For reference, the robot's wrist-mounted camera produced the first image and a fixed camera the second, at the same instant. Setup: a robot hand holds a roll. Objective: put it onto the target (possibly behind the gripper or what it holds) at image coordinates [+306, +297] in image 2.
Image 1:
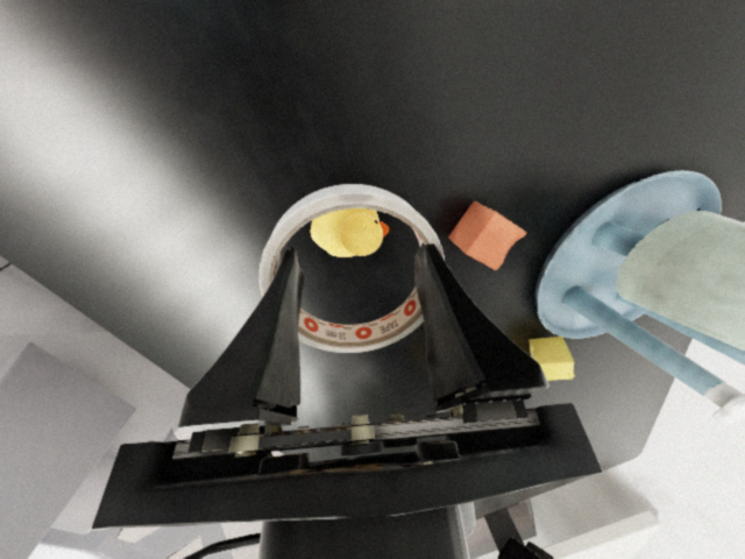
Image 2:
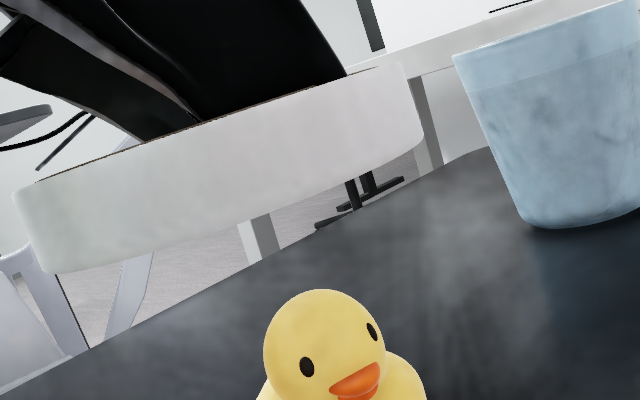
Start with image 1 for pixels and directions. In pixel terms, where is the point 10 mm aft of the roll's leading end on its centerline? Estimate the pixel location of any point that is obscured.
(355, 279)

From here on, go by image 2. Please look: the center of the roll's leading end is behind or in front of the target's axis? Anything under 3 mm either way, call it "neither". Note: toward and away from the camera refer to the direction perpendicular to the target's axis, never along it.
behind

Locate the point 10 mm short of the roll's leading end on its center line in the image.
(224, 158)

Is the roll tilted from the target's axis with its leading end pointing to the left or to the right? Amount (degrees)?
1 deg right

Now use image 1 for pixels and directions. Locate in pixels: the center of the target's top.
(364, 242)

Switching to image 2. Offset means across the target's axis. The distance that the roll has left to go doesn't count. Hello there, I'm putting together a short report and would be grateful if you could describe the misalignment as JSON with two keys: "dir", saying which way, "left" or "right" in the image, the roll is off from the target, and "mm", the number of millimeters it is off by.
{"dir": "left", "mm": 6.9}

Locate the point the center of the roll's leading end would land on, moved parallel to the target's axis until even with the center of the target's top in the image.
(275, 298)

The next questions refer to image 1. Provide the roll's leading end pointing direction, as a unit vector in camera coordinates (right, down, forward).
[-0.16, -0.51, 0.84]

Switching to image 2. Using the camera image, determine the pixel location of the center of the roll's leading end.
(239, 198)

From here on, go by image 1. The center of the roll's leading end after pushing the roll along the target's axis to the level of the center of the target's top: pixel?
(349, 250)

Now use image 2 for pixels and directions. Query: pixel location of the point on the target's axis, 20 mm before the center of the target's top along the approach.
(278, 215)

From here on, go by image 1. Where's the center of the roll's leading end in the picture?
(354, 269)
